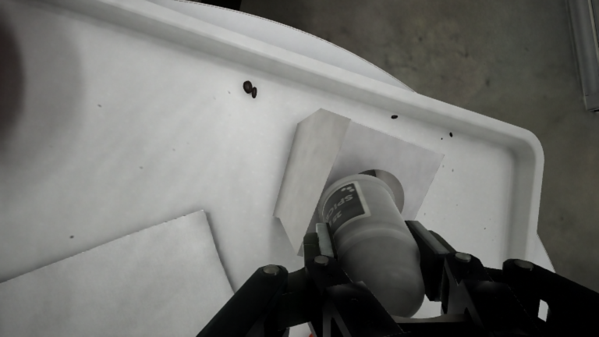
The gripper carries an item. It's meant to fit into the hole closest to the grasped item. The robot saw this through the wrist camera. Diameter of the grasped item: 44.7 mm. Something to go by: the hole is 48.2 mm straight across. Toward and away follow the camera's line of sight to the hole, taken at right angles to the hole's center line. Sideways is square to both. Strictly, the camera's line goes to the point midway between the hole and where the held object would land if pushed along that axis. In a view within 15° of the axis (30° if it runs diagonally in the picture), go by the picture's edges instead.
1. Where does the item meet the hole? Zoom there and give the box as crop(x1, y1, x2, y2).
crop(200, 27, 510, 337)
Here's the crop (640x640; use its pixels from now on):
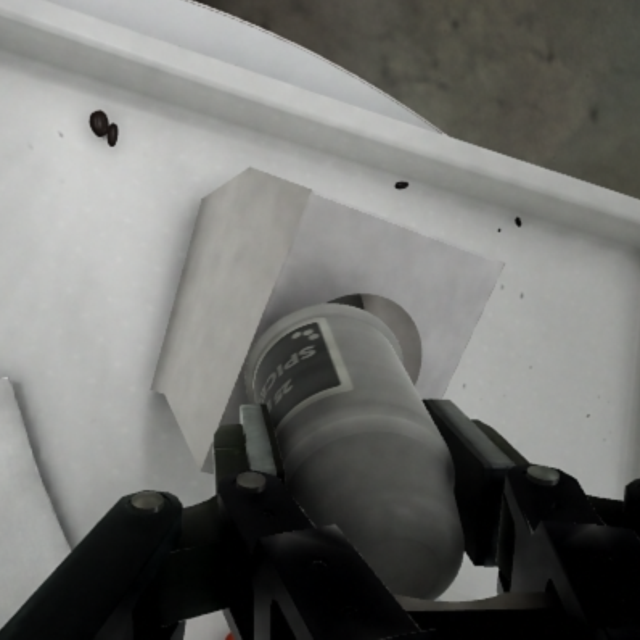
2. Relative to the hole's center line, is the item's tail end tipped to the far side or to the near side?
near side
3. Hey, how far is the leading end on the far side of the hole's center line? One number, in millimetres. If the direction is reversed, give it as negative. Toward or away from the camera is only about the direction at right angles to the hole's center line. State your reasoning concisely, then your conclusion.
Leading end at (322, 371), hole at (351, 369)
Gap along the axis ≈ 7.6 mm
Pushed straight in, it lands at (311, 361)
Its miss has a component of 34.6 px to the near side
Scale that way ≈ 2.8 px/mm
Offset = 34.6 / 2.8 = 12.4 mm
Answer: -12.4
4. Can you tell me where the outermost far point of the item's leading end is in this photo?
(370, 417)
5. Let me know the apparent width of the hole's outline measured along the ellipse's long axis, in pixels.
160 px
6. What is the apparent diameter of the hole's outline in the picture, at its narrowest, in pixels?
131 px
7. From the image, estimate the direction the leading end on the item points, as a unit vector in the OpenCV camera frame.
[-0.02, -0.40, 0.91]
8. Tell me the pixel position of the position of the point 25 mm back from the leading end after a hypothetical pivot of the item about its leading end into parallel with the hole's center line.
(365, 412)
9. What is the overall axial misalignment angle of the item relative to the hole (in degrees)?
15°
